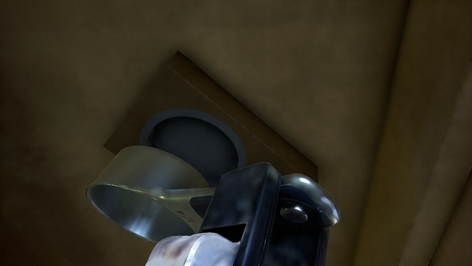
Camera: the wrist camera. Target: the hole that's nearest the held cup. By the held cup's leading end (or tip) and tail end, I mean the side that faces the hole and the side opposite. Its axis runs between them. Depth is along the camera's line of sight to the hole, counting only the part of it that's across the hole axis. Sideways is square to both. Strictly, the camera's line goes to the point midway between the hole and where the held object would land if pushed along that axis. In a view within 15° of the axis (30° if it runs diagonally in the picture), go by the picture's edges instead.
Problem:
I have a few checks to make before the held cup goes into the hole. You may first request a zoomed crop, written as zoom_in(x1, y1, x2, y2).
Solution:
zoom_in(40, 26, 280, 266)
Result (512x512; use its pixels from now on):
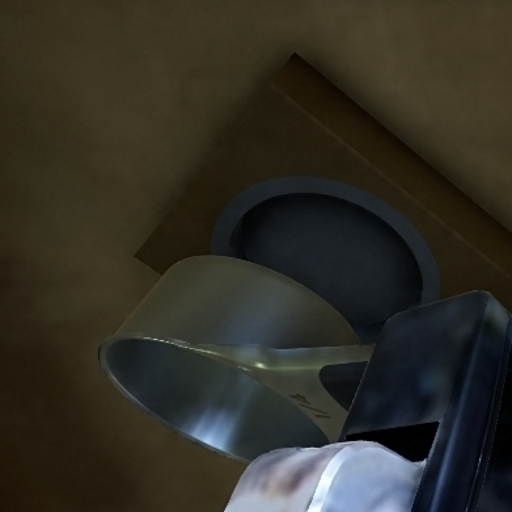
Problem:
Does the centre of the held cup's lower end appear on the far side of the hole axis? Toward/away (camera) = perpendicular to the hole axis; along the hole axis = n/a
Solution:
no
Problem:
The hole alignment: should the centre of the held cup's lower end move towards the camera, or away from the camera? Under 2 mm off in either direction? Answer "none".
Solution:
away
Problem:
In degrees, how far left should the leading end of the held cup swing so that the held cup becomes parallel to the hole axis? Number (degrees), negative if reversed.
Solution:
3
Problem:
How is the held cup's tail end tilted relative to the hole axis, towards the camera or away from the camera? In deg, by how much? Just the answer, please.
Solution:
away, 15 degrees
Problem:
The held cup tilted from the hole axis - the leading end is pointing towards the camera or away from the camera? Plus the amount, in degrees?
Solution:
towards, 15 degrees
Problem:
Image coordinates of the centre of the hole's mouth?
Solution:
[324, 276]
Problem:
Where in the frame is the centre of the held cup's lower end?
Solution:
[267, 322]
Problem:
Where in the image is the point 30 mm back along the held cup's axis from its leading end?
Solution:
[207, 430]
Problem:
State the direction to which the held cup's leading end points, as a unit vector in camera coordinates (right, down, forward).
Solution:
[0.31, -0.73, 0.61]
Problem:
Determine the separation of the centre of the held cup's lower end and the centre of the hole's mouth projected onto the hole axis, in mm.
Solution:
27.1 mm
